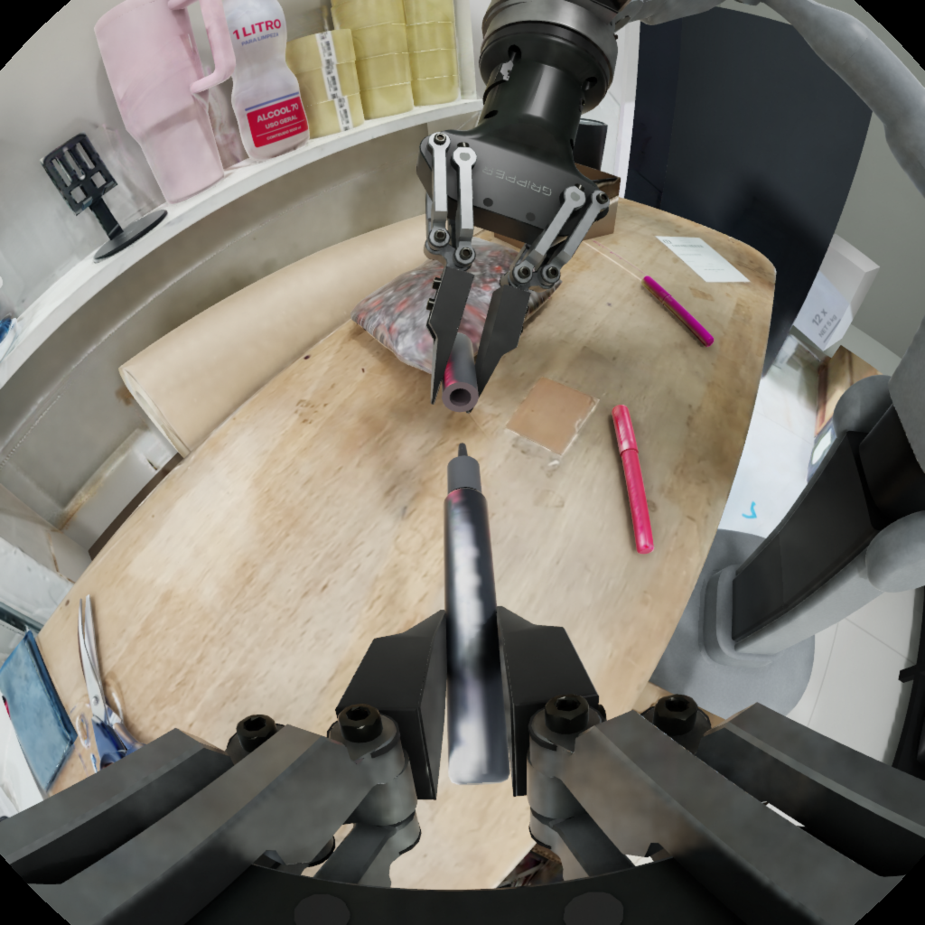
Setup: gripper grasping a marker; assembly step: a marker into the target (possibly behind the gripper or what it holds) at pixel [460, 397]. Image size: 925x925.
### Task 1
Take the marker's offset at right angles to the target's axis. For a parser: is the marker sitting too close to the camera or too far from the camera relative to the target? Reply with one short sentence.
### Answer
It is too far from the camera.

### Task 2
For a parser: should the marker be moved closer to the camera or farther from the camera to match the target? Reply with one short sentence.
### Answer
It should be moved closer to the camera.
